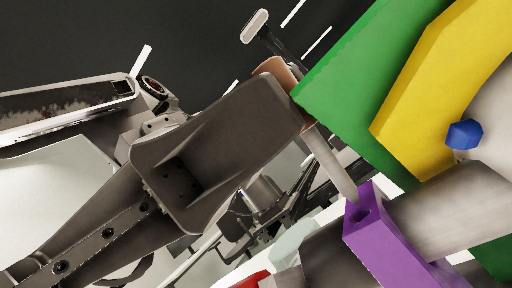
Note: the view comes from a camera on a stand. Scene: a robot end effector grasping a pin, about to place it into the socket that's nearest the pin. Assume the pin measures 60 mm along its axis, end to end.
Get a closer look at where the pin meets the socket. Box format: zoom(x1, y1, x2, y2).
zoom(290, 140, 420, 270)
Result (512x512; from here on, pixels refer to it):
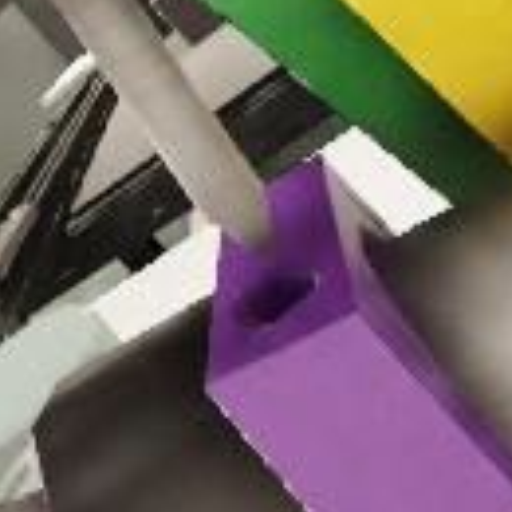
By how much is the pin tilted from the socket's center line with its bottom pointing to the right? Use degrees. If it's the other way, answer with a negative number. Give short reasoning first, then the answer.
Bottom at (265, 249)
20 mm back along its center line: (147, 77)
If it were straight, that would be at (118, 84)
The difference has a component of 25.1 px to the right
At about 10.76 px/mm, that's 25.1 / 10.76 = 2.3 mm
Its top leans asin(2.3 / 20) = 7° that way, so its bottom points to the left
Final answer: -7
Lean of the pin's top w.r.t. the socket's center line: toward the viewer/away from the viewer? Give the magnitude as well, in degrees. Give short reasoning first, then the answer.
If it were straight, the pin would be seen about 71° from end-on
It's seen about 57° from end-on
Its top leans 71 - 57 = 14° toward the viewer, so its bottom points away from the viewer
Final answer: Toward, 14°
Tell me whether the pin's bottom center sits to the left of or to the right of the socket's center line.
Right
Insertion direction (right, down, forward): [0.63, 0.76, -0.18]
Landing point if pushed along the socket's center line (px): (283, 270)
